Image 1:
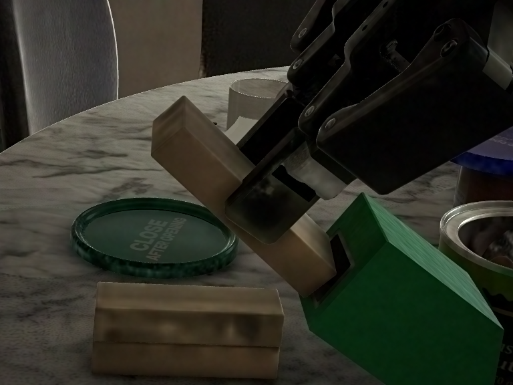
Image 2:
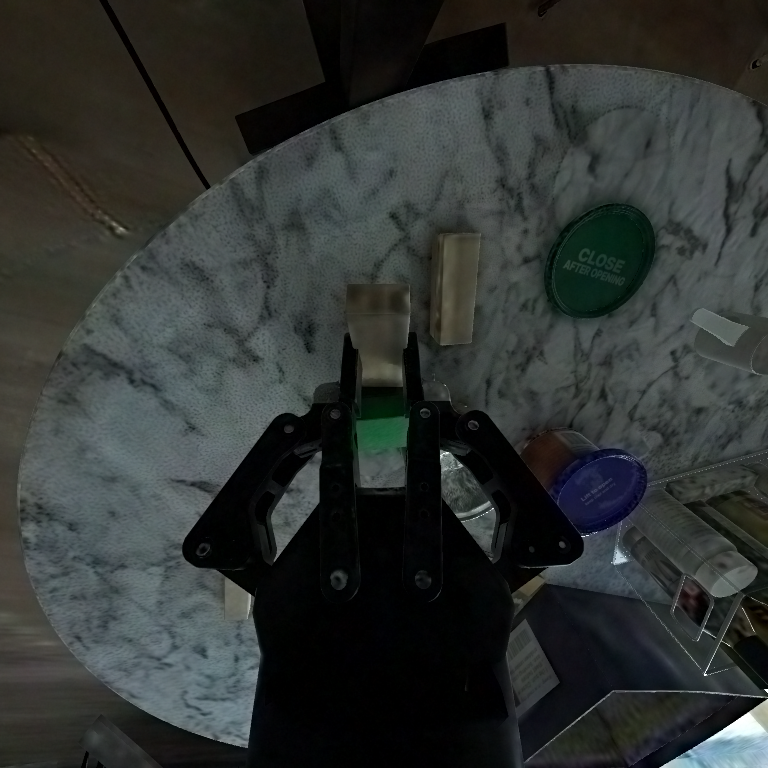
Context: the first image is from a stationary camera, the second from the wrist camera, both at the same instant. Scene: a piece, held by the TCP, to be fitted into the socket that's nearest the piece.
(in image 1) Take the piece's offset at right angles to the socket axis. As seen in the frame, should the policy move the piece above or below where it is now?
Above

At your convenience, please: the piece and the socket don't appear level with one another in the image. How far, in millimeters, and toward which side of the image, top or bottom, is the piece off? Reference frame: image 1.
Toward the bottom, 2.1 mm

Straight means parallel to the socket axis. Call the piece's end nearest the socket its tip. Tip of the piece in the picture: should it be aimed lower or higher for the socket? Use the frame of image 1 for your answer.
higher

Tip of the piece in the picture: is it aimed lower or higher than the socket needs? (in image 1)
lower

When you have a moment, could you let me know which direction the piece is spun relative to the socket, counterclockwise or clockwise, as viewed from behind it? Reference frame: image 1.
Clockwise

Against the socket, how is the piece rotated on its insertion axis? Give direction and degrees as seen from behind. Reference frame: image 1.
Clockwise 8°

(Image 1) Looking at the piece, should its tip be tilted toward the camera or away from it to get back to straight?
toward

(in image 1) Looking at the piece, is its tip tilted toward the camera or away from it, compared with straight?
away

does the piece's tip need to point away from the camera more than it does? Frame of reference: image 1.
no

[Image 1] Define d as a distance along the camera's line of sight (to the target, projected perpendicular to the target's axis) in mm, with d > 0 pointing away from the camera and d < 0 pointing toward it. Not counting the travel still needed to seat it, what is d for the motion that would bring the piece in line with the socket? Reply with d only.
-2.8
